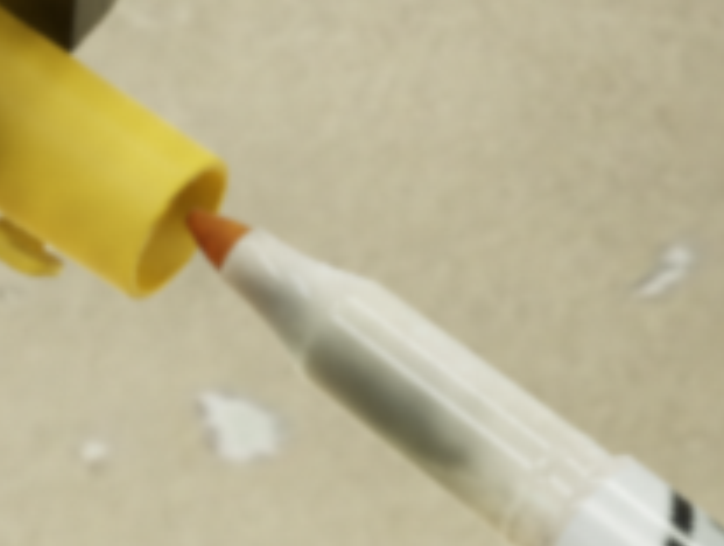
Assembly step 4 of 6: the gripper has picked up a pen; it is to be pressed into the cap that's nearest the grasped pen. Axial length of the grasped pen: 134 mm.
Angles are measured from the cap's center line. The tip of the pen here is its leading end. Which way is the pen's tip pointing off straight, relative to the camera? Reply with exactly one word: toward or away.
away
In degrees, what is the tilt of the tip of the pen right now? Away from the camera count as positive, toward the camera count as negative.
+2°
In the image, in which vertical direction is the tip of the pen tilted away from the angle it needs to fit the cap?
Up
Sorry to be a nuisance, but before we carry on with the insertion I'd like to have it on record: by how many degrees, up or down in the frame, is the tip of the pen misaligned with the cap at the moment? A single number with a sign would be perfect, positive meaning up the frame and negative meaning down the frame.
+4°
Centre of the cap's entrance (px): [179, 230]
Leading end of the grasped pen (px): [189, 215]
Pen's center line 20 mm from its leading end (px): [420, 392]
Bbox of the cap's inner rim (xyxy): [135, 169, 223, 290]
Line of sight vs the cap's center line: 72 degrees
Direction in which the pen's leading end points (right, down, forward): [-0.74, -0.57, 0.35]
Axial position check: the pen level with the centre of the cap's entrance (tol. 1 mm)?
Yes
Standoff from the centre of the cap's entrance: 0.4 mm
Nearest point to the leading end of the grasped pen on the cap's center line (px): [184, 233]
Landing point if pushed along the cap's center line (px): [184, 211]
